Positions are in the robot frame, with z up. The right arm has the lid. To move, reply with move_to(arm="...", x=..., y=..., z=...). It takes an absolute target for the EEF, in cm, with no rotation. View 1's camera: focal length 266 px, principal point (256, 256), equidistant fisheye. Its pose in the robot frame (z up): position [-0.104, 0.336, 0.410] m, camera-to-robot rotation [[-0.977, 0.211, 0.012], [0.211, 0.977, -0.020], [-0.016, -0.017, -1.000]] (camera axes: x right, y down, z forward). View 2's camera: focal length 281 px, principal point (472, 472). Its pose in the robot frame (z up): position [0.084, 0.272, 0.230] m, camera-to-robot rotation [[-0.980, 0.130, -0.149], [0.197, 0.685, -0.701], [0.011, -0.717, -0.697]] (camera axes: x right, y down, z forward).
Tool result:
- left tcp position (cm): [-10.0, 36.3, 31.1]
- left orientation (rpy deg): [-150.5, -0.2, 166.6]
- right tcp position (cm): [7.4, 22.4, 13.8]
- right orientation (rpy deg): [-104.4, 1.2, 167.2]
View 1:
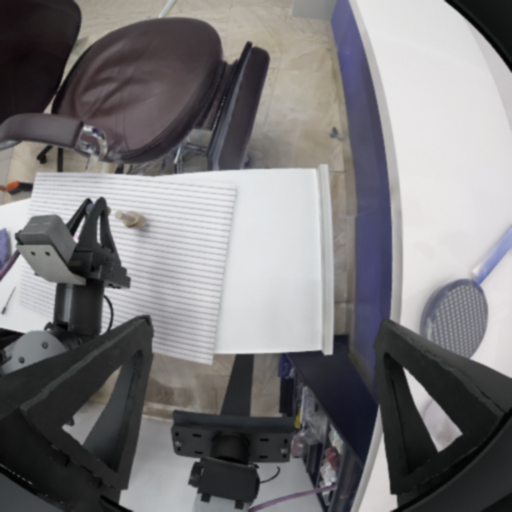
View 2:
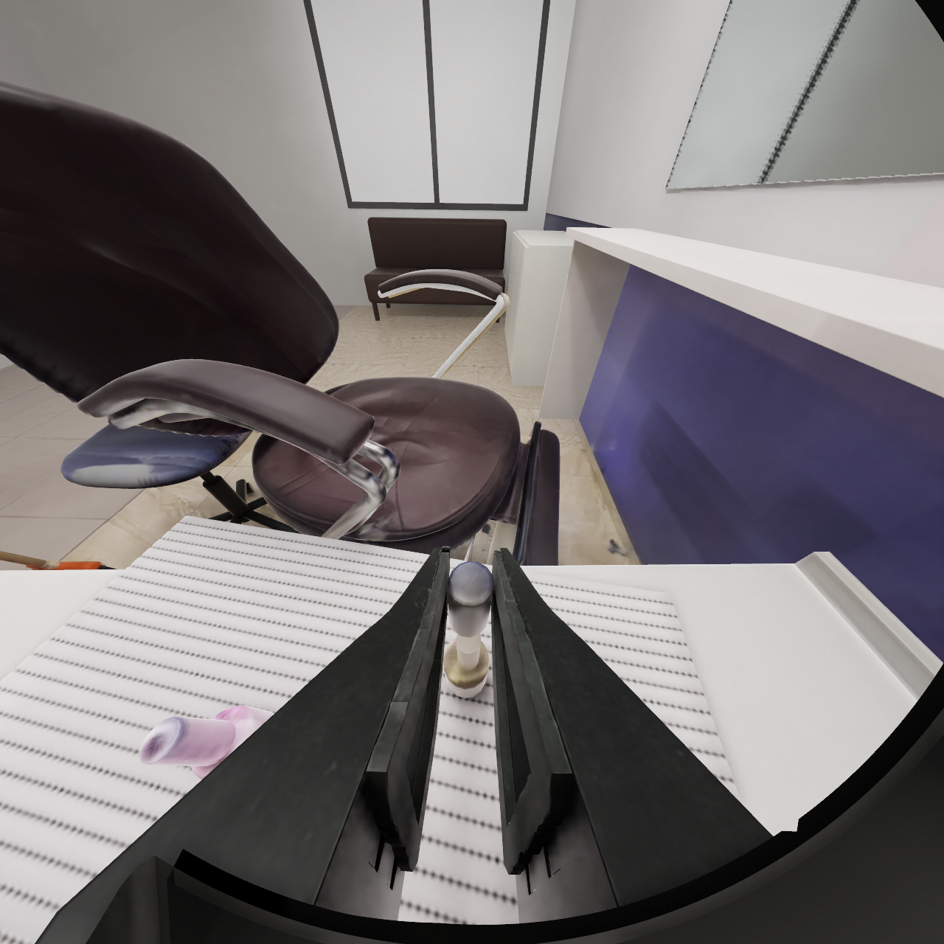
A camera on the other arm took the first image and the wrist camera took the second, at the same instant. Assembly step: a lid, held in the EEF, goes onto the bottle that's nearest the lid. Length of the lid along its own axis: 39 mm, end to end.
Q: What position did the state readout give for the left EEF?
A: [-10.0, 36.3, 31.1]
